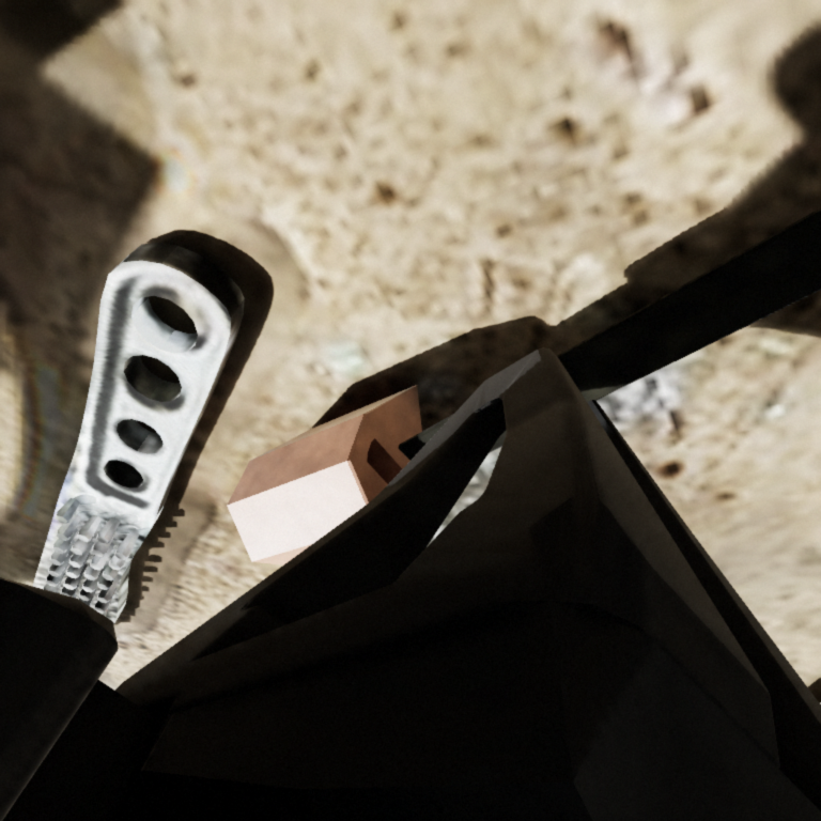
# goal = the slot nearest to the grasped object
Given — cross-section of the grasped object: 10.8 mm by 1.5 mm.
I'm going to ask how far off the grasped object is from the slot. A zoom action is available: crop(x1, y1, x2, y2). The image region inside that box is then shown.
crop(310, 380, 460, 530)
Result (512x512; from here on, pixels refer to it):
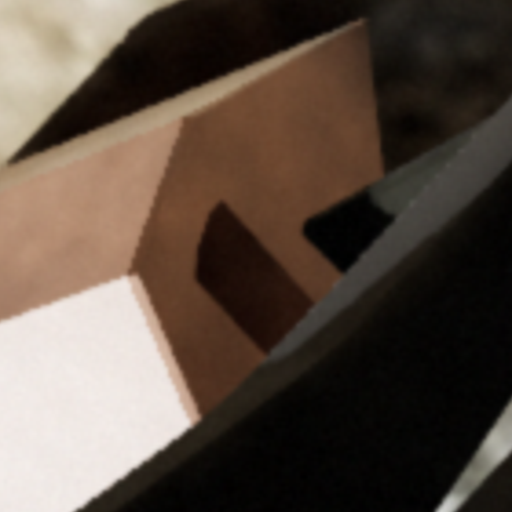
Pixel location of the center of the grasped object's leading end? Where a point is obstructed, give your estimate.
(358, 285)
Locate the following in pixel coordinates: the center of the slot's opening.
(280, 317)
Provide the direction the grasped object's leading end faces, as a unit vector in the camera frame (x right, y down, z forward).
[-0.70, 0.42, 0.58]
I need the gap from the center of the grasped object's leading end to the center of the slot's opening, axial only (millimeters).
4.8
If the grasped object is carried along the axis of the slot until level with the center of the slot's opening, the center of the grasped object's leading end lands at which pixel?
(295, 306)
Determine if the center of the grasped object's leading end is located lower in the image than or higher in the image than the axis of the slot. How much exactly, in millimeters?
0.3 mm higher
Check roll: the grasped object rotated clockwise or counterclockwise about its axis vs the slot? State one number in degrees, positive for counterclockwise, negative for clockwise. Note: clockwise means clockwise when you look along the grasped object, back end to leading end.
-6
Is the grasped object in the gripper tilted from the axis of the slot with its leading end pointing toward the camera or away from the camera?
away
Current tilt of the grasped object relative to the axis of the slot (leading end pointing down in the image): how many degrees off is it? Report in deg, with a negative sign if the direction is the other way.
7
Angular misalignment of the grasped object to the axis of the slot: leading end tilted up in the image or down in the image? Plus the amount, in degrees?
7 deg down
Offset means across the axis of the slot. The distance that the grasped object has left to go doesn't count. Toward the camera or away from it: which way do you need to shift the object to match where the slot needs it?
Toward
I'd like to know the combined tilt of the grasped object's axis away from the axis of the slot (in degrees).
10
